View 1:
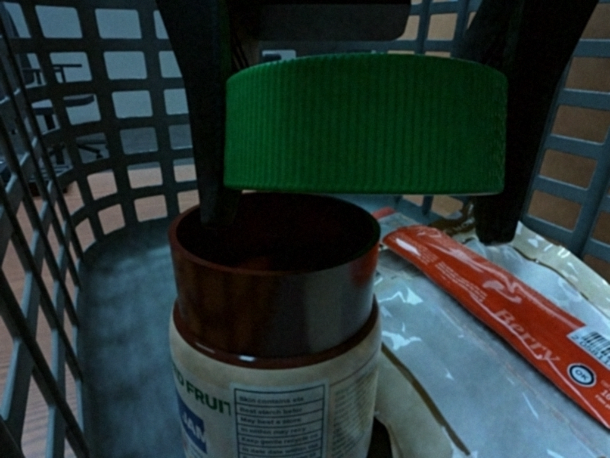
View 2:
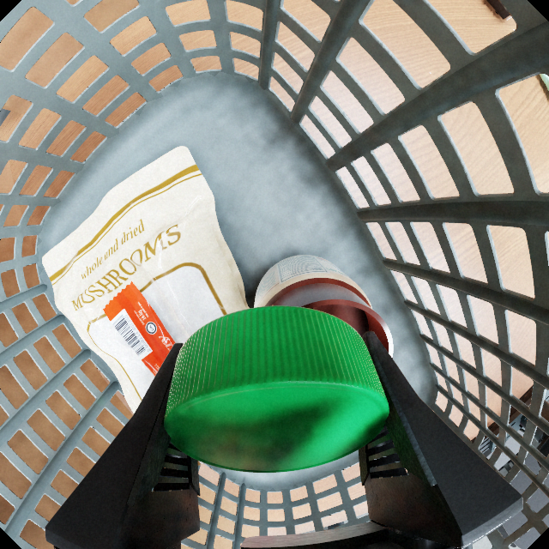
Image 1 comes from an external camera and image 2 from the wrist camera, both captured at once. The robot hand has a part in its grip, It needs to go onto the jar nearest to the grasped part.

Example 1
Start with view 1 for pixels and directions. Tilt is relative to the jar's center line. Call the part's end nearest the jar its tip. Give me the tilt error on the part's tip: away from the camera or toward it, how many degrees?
Toward the camera, 16.8°
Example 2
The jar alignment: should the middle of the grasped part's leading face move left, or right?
Left
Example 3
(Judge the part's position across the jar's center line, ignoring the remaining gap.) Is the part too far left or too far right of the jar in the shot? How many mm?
Right, 22 mm
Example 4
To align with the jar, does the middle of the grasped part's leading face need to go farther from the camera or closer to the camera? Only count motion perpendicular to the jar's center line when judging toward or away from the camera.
Farther
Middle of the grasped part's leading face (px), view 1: (357,188)
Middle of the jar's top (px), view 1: (276,222)
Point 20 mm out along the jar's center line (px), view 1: (274,152)
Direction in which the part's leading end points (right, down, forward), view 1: [-0.01, 0.99, 0.13]
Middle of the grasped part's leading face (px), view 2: (273,380)
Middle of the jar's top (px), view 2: (327,366)
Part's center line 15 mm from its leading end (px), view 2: (276,418)
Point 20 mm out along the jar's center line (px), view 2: (339,398)
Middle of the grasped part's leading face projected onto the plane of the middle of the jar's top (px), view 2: (272,362)
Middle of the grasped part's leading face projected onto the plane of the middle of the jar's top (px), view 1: (355,232)
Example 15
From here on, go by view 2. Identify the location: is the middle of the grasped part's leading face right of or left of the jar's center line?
Left
